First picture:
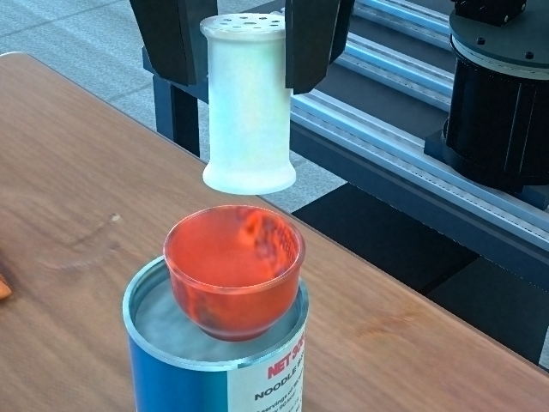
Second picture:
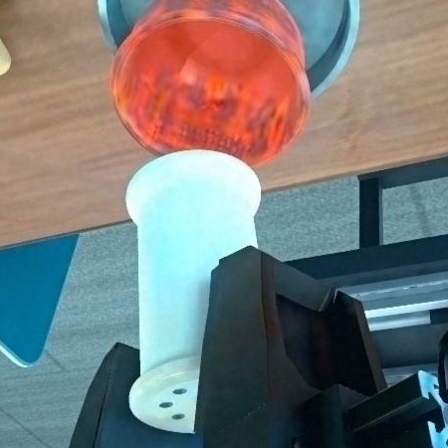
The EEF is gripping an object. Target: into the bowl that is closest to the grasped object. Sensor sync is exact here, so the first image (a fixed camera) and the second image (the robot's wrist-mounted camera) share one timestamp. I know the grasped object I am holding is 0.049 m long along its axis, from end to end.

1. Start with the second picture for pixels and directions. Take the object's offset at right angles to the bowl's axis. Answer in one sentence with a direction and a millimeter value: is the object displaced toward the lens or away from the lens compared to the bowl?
It is displaced 5.3 mm away from the lens.

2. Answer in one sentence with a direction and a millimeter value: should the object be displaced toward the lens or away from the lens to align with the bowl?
It should be displaced 5.3 mm toward the lens.

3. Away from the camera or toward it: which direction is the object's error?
Away from the camera.

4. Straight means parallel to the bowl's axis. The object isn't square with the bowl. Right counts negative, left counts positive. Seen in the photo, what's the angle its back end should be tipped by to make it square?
12°

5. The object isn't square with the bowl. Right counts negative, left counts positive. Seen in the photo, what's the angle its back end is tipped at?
-12°

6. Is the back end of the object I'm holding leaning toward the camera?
No.

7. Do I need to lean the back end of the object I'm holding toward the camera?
Yes.

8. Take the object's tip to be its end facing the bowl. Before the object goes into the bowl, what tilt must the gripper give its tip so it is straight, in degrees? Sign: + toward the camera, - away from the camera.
-2°

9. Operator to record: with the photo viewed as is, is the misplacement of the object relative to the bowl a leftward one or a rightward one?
Rightward

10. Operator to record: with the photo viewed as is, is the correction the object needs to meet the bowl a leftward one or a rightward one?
Leftward

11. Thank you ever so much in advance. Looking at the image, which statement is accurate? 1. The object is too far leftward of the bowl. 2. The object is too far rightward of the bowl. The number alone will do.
2
